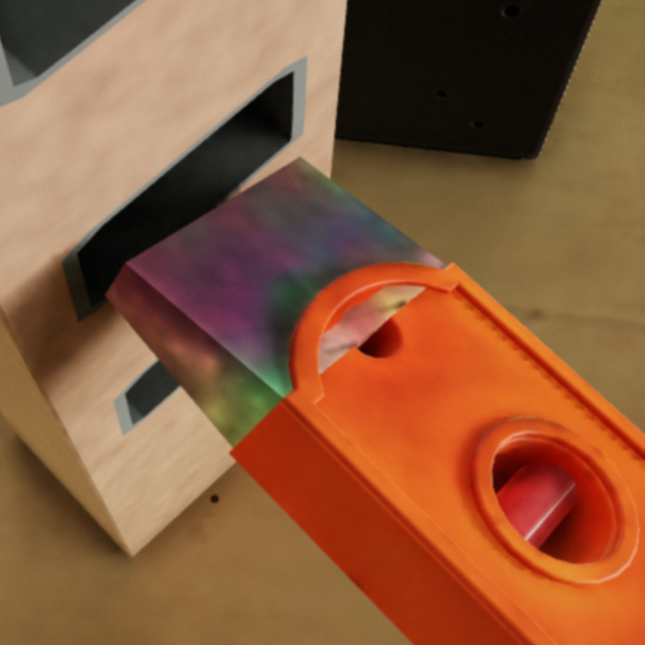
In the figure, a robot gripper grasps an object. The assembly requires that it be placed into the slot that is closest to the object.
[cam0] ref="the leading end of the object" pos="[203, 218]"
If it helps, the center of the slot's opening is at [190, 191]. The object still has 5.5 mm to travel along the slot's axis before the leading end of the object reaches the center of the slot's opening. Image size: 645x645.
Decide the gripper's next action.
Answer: Tilt the object's tail end 5° closer to the camera, pivoting on its leading end. Twist it 25° counterclockwise, as seen from its tail end. Move the object 2 mm up in the image and 2 mm farther from the camera. Then guide it straight in.
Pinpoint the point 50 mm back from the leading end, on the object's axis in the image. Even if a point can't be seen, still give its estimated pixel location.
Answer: [452, 459]
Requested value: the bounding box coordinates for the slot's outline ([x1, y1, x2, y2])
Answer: [71, 64, 294, 310]
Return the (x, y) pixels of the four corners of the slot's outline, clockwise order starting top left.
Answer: [71, 250], [294, 64], [292, 140], [92, 310]
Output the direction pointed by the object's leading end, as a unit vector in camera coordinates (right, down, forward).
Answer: [-0.67, -0.69, 0.26]
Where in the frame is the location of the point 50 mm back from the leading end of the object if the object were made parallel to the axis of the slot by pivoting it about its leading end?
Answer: [459, 450]
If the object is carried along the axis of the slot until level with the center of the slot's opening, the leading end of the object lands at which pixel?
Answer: [178, 195]
